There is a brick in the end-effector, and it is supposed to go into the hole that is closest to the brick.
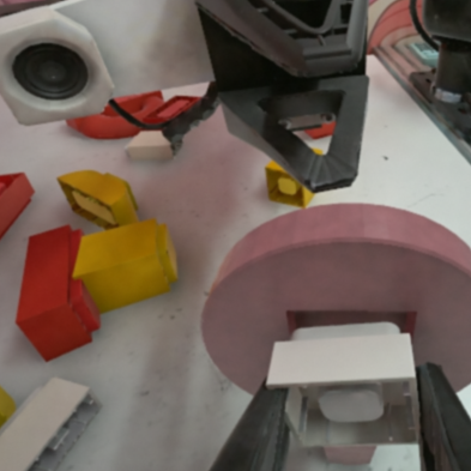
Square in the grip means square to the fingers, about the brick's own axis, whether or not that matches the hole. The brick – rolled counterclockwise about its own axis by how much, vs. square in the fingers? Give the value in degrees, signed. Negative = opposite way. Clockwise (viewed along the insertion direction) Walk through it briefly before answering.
Across its leading end, its midline runs from (301, 357) to (402, 351)
Square in the fingers, that would run from (300, 352) to (402, 356)
So it's rolled about 10° counterclockwise
=> 10

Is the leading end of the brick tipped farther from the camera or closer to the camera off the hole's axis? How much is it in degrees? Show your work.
Leading end at (351, 354)
10 mm back along its center line: (350, 396)
If it were straight, that would be at (351, 396)
The difference has a component of 0.1 px farther from the camera
At about 2.11 px/mm, that's 0.1 / 2.11 = 0.0 mm
Its back end leans asin(0.0 / 10) = 0° that way
=> 0 degrees

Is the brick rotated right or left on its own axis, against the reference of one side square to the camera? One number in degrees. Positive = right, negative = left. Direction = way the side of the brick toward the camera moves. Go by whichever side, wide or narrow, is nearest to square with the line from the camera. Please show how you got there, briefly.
Across its leading end, its midline runs from (301, 357) to (402, 351)
Square to the camera, that would run from (300, 353) to (402, 356)
So it's rolled about 9° left
=> -9

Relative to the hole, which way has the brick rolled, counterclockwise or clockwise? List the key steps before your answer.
Across its leading end, its midline runs from (301, 357) to (402, 351)
Matched to the hole, that would run from (300, 353) to (402, 356)
So it's rolled about 9° counterclockwise
=> counterclockwise

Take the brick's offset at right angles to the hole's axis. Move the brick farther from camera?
Yes

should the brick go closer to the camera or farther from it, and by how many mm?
farther from the camera, 1.5 mm

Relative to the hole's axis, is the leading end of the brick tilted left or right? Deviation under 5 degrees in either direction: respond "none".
none

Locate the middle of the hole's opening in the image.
(351, 348)

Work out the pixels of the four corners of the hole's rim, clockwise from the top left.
(285, 310), (417, 311), (405, 380), (295, 380)

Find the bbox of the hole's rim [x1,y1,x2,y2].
[285, 310, 417, 380]

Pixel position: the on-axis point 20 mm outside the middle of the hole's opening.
(351, 436)

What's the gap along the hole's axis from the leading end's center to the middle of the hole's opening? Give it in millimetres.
2.5 mm

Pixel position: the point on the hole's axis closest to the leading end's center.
(351, 358)

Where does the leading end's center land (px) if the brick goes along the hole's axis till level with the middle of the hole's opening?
(351, 345)
